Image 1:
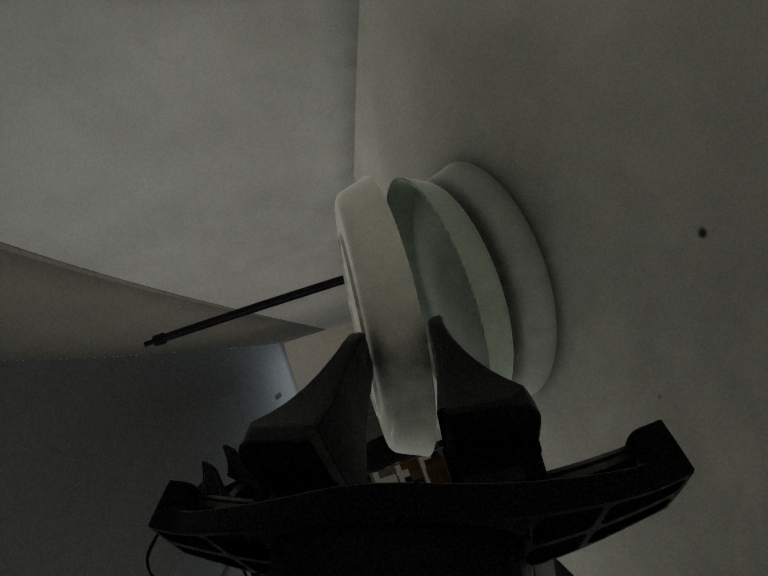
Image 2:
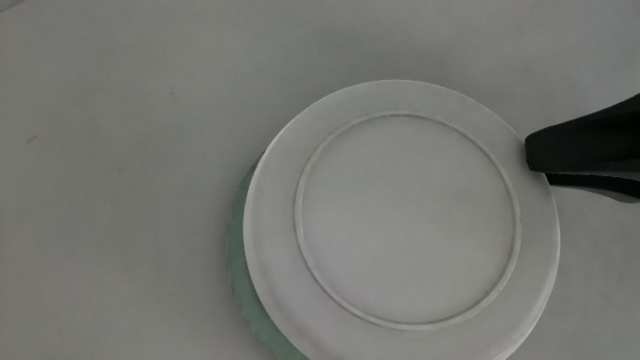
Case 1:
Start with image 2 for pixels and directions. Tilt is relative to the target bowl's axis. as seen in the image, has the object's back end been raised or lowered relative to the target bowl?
it's been raised.
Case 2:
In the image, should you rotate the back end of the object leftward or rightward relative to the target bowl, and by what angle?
Rightward, 2.1°
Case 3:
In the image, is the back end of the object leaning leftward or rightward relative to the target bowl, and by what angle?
Leftward, 2.1°
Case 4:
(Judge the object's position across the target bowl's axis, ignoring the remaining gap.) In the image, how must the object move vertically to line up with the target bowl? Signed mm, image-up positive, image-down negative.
-9.0 mm
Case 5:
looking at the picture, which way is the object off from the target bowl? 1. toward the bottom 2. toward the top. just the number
2
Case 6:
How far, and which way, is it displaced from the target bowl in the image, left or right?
14.8 mm right
